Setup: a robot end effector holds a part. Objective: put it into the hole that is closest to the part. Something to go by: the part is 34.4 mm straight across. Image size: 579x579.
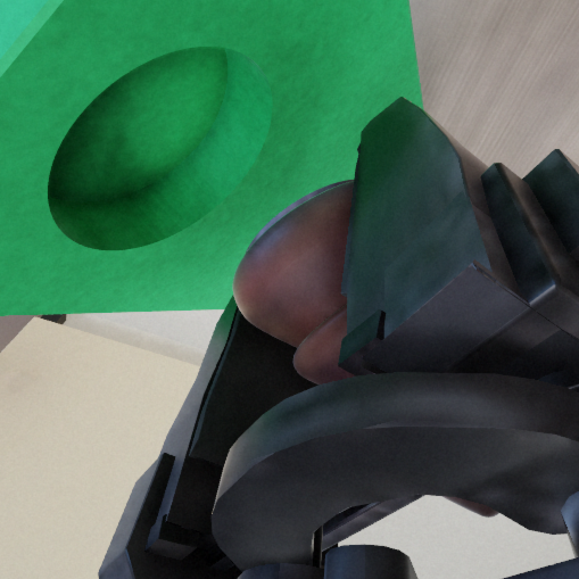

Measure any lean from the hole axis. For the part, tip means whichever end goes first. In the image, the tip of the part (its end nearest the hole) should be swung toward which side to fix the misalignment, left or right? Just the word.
left
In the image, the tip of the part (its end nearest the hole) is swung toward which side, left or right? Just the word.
right
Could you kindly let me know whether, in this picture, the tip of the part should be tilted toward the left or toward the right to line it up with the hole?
The tip should be tilted toward the left.
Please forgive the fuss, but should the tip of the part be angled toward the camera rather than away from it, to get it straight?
Yes
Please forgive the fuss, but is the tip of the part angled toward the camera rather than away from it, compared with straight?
No
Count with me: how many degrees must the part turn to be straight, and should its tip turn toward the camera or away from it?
5 degrees, toward the camera.
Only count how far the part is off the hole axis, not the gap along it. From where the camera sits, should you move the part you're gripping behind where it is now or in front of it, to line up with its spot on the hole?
In front
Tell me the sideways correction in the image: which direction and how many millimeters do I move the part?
Left, 7.7 mm
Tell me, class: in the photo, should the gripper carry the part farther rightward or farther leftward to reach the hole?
It should carry it farther leftward.
